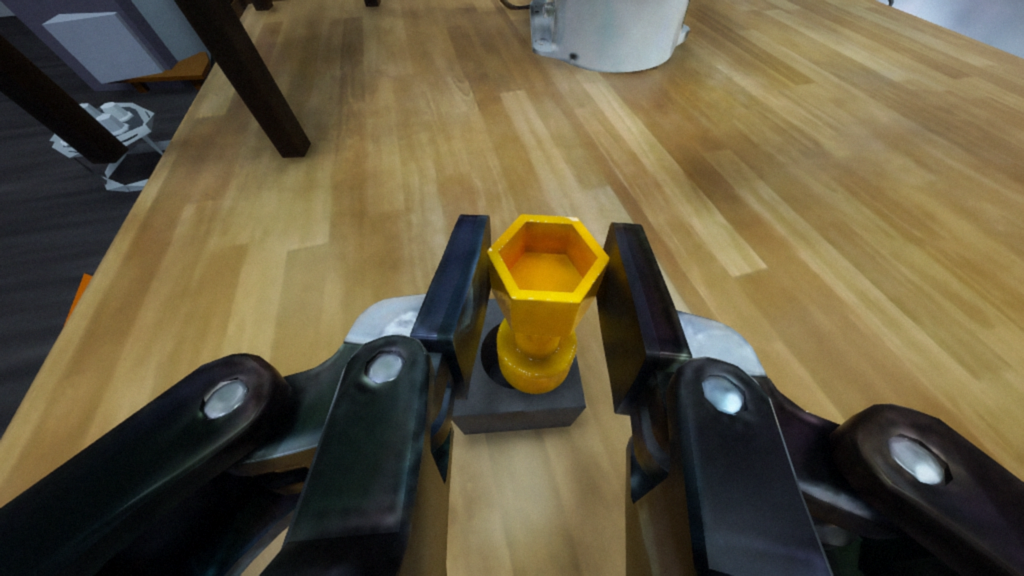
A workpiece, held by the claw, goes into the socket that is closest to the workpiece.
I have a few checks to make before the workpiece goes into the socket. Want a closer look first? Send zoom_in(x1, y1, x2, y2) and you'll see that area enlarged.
zoom_in(440, 220, 660, 440)
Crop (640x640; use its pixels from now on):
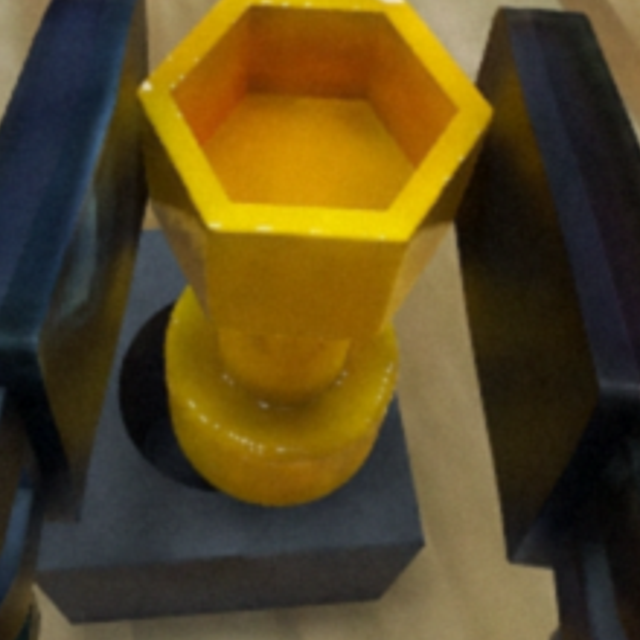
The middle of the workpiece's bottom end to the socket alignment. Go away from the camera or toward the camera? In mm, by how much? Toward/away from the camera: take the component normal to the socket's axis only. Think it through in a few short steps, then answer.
Leading end at [274, 402], socket at [224, 384]
Gap along the axis ≈ 0.3 mm
Pushed straight in, it lands at [274, 403]
Its miss has a component of 14.0 px toward the camera
Scale that way ≈ 6.75 px/mm
Offset = 14.0 / 6.75 = 2.1 mm
Answer: Away, 2.1 mm
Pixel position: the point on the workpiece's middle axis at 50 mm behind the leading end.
[299, 212]
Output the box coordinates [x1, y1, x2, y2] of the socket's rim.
[118, 290, 329, 492]
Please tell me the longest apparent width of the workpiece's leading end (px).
209 px
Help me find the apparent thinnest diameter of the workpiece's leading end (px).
197 px
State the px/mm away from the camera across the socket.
6.7
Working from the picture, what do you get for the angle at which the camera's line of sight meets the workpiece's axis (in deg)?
21 deg
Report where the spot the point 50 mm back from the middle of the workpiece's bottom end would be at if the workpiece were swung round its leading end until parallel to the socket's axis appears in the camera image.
[301, 214]
